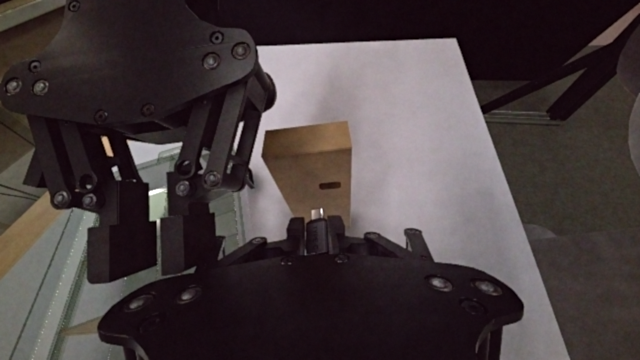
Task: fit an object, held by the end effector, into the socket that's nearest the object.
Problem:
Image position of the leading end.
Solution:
(317, 209)

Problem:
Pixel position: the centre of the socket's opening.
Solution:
(330, 185)

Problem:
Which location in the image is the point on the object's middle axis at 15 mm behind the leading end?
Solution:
(318, 234)

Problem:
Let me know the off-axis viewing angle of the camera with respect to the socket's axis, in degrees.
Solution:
58

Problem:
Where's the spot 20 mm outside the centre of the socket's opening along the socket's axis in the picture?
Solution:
(332, 213)

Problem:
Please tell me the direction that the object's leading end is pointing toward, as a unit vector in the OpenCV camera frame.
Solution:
[-0.04, -0.83, 0.56]

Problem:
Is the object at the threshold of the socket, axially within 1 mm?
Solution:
no

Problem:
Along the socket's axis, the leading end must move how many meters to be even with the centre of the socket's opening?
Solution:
0.0183 m

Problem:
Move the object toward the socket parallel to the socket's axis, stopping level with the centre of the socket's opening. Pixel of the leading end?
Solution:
(316, 183)

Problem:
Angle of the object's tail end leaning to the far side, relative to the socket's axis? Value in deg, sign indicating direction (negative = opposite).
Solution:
0

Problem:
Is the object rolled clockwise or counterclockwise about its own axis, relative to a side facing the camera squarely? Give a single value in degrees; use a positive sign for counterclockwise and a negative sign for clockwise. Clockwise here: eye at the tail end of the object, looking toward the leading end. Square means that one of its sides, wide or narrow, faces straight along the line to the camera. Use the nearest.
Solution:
+25

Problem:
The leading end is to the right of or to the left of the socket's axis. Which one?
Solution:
left

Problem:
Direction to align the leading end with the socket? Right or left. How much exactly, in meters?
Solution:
0.0089 m right

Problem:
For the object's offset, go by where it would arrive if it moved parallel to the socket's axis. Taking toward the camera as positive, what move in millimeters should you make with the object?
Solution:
-3.7 mm

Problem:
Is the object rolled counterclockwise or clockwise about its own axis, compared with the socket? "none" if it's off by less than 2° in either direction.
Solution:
counterclockwise

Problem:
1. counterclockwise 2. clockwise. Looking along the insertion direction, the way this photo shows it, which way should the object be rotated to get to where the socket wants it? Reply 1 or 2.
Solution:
2

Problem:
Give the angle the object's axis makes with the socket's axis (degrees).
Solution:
0
